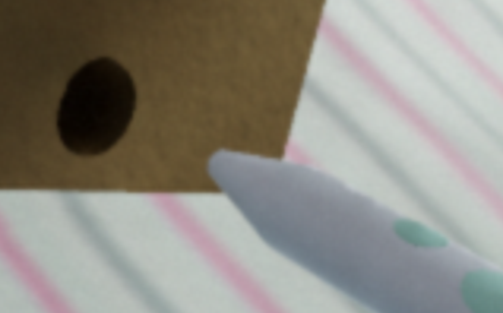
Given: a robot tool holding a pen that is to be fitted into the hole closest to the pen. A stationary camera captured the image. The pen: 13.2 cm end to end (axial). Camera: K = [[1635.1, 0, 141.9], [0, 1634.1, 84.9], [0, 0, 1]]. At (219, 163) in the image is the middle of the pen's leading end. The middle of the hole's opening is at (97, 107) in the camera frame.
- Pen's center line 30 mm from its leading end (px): (430, 288)
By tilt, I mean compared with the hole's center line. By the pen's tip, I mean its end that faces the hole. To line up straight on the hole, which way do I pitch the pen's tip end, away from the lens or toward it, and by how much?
Toward the lens, 3°
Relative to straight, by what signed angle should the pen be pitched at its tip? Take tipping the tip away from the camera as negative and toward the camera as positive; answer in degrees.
+3°
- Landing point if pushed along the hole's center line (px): (94, 104)
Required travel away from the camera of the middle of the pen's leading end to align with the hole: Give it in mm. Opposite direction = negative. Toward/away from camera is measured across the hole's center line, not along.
+0.7
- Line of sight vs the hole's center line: 44 degrees
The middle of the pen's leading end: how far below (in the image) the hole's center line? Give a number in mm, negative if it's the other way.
-0.2
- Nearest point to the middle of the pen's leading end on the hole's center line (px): (222, 167)
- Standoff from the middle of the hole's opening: 20.2 mm
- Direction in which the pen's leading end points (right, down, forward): [-0.58, -0.33, 0.75]
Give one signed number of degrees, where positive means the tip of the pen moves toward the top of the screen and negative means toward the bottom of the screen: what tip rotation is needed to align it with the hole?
-3
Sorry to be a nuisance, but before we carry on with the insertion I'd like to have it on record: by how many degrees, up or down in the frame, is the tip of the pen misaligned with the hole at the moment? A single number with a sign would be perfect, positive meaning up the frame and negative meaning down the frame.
+3°
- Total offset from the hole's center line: 0.7 mm
